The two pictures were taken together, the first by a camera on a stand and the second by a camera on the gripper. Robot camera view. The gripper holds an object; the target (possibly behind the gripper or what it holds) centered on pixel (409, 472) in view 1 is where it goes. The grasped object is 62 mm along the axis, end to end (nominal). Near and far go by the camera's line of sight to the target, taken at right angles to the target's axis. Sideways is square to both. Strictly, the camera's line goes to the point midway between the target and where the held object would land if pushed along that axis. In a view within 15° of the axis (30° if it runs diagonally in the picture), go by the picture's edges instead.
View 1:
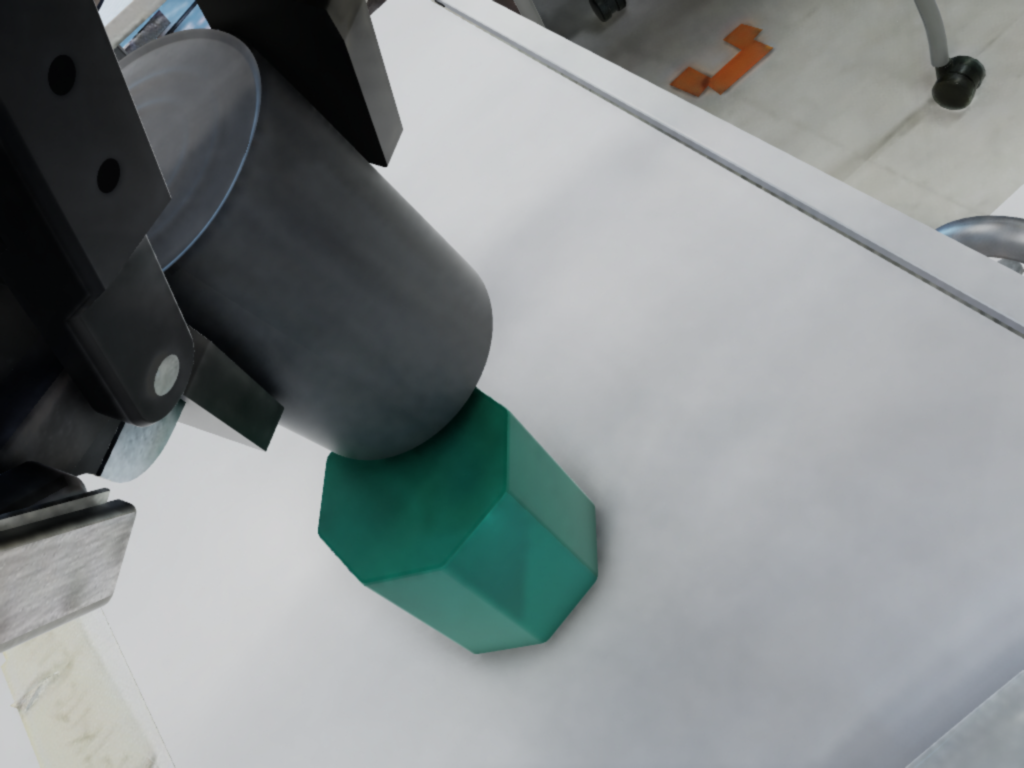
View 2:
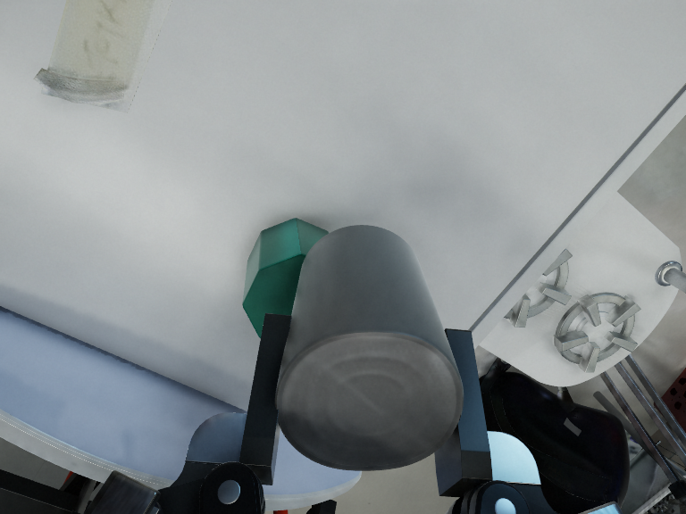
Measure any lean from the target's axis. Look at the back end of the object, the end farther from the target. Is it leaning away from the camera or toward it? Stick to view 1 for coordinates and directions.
Toward it

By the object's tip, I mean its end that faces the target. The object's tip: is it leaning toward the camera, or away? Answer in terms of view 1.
away

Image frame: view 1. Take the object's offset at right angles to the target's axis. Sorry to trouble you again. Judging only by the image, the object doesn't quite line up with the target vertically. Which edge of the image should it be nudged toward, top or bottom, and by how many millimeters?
Bottom, 13.9 mm

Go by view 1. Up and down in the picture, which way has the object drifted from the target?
Up

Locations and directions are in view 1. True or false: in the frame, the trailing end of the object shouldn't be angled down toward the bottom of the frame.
True

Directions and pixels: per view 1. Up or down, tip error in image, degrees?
Up 6°

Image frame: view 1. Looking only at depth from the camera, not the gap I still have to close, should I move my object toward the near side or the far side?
Toward the near side.

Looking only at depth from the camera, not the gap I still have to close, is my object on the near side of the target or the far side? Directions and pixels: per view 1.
It's on the far side.

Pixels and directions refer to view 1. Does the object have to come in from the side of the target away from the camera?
Yes
